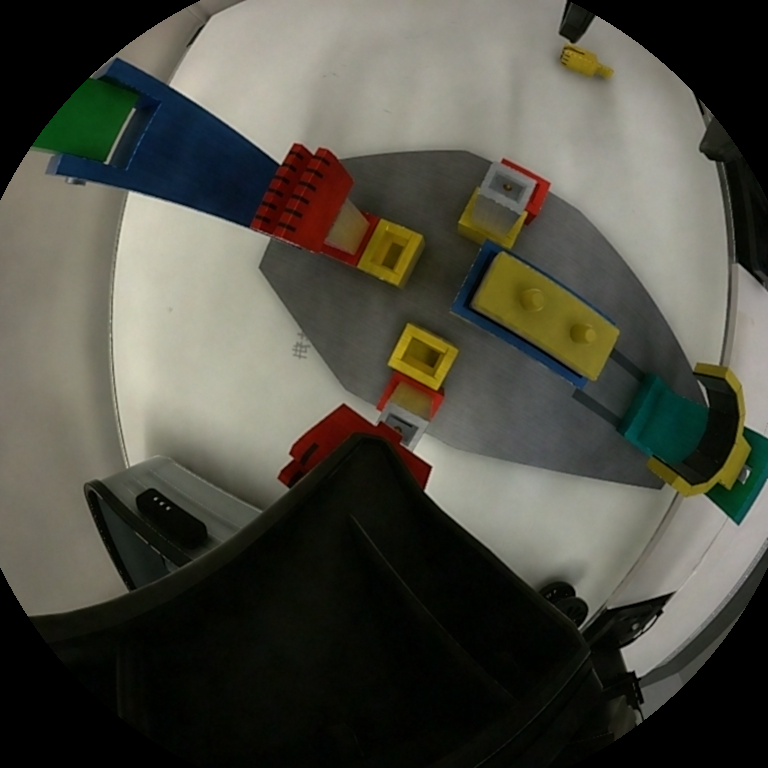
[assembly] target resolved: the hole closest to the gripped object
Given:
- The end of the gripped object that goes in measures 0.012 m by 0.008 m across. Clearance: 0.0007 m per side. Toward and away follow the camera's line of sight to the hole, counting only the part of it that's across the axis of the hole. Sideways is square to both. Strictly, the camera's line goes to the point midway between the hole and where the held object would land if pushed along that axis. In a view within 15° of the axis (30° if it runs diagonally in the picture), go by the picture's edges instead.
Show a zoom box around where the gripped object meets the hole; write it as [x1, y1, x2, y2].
[340, 370, 440, 470]
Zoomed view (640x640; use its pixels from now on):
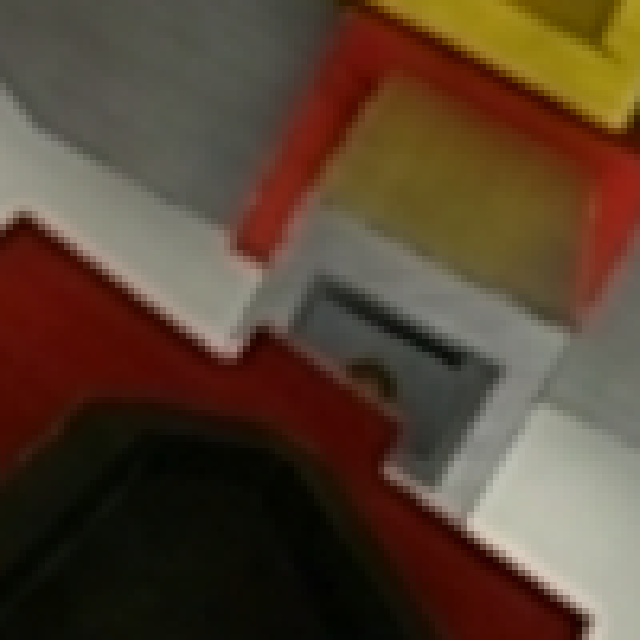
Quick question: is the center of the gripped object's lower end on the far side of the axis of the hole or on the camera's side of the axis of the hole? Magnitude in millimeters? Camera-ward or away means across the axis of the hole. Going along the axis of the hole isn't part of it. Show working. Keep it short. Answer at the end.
Leading end at [321, 389], hole at [377, 381]
Gap along the axis ≈ 11.2 mm
Pushed straight in, it lands at [348, 333]
Its miss has a component of 33.1 px towards the camera
Scale that way ≈ 12.55 px/mm
Offset = 33.1 / 12.55 = 2.6 mm
So: camera's side, 2.6 mm
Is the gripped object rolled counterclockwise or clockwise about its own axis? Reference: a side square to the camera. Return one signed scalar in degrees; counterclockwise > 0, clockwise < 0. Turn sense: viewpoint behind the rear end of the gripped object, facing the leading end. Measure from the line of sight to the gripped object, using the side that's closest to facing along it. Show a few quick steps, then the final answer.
Across its leading end, its midline runs from [250, 337] to [393, 440]
Square to the camera, that would run from [249, 338] to [394, 439]
So it's rolled about 1° clockwise
So: -1
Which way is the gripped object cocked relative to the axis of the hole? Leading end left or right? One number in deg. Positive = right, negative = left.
5
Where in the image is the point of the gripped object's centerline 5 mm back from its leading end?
[299, 421]
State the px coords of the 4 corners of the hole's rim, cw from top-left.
[322, 277], [496, 370], [430, 483], [260, 391]
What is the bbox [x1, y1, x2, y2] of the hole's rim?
[260, 277, 496, 483]
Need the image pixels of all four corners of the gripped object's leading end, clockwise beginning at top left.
[269, 309], [415, 413], [373, 467], [230, 365]
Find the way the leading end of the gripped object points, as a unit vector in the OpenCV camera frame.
[0.31, -0.28, 0.91]
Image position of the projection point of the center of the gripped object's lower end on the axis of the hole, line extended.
[352, 441]
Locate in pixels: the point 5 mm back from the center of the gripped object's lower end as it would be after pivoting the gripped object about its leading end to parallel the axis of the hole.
[308, 417]
